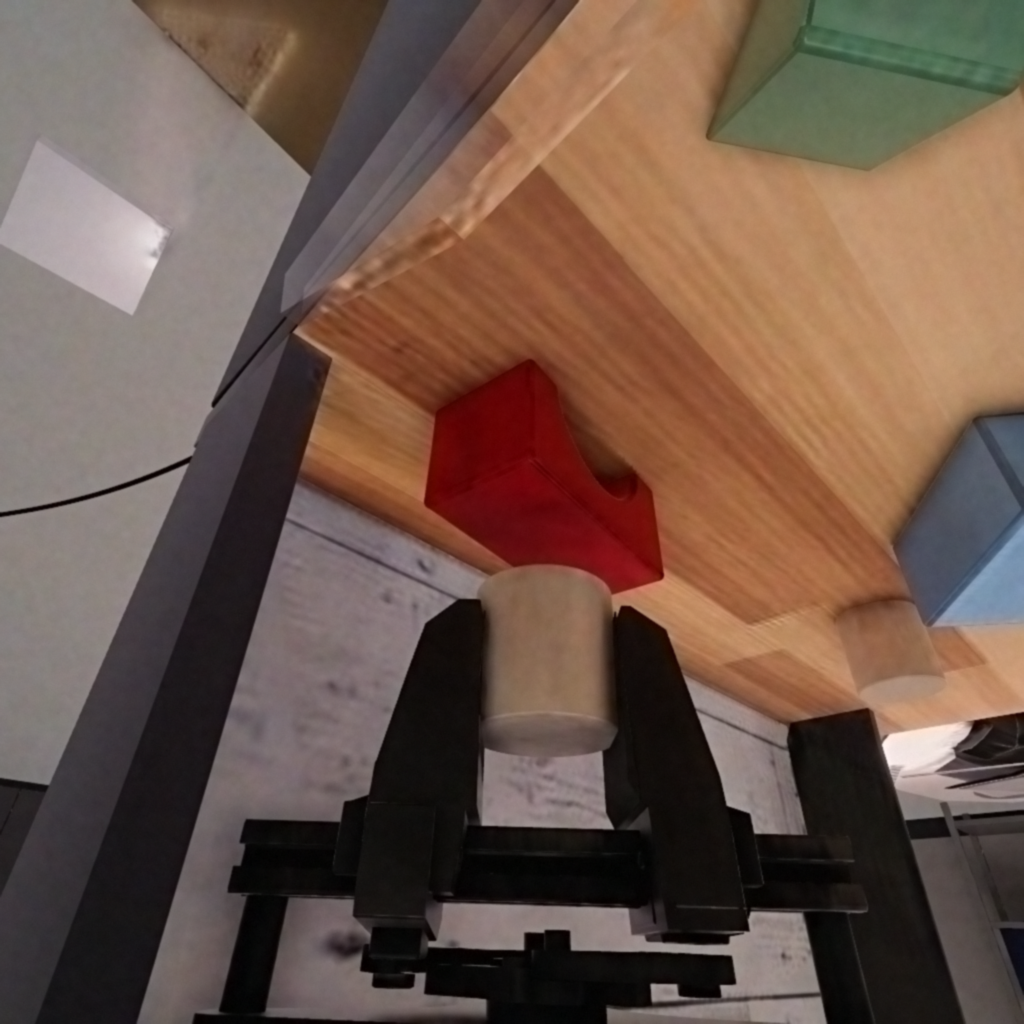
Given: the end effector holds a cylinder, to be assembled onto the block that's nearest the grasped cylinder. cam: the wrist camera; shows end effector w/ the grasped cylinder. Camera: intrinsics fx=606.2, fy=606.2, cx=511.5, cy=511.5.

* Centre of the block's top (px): (553, 547)
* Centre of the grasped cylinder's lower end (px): (543, 597)
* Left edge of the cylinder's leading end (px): (476, 597)
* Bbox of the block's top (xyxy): [419, 455, 667, 610]
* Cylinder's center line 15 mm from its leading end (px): (544, 664)
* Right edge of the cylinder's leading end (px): (611, 596)
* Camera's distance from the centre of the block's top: 14.5 cm
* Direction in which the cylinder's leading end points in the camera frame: [0.02, -0.81, 0.58]
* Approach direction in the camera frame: [0.02, -0.81, 0.58]
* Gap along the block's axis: 16.7 mm
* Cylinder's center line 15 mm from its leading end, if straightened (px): (544, 664)
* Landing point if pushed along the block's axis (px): (543, 531)
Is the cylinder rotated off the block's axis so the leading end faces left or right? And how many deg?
0.0°
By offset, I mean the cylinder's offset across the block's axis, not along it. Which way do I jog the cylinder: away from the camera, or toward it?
away
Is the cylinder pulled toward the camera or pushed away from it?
pulled
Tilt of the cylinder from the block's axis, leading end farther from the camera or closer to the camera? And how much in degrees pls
0.0°
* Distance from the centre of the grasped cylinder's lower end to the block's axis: 7.1 mm
